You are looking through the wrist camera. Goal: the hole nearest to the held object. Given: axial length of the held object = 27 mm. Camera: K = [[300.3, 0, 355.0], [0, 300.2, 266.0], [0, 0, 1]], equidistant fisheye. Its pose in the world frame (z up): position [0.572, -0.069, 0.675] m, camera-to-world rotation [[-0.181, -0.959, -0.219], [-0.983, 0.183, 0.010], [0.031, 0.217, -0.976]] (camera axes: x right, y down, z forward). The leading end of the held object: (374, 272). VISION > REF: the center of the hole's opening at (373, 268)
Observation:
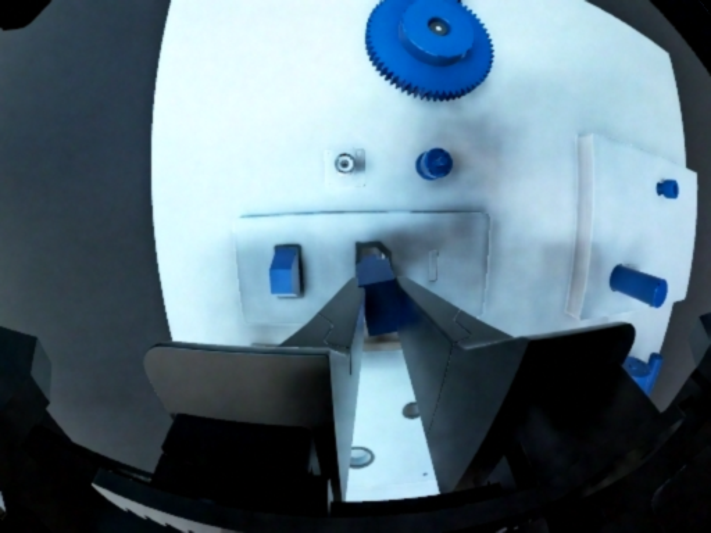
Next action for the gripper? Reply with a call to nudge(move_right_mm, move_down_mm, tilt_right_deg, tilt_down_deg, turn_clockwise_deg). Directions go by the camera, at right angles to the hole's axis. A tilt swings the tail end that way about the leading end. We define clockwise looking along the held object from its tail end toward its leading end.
nudge(0.4, 0.3, 0, -13, 0)
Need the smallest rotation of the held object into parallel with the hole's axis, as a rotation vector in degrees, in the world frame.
[3, 13, 0]
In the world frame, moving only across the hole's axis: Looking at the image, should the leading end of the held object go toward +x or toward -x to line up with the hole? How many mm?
-x, 0.4 mm
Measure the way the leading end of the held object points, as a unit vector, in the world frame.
[0.23, -0.05, -0.97]
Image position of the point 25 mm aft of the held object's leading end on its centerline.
(380, 306)
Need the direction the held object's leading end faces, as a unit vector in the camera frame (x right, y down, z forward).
[-0.03, -0.44, 0.90]
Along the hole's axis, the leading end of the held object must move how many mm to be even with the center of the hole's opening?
Unclear when looking along the axis: roughly 1 to 15 mm. A side view would help.
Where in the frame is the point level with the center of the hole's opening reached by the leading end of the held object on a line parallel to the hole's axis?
(372, 268)
